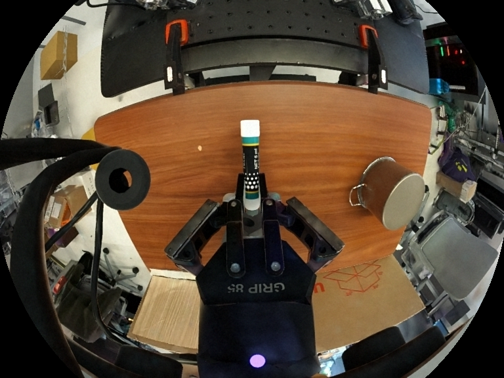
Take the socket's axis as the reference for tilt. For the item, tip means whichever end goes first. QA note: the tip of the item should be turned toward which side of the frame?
Left
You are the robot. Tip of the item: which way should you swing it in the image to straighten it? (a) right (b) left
b
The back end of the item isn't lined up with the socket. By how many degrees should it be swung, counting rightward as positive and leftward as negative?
+20°
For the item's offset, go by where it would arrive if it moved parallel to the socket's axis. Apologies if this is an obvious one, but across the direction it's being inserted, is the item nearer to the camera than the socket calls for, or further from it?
nearer
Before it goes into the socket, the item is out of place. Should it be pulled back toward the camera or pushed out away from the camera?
Pushed out
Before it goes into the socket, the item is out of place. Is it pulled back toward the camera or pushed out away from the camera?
Pulled back
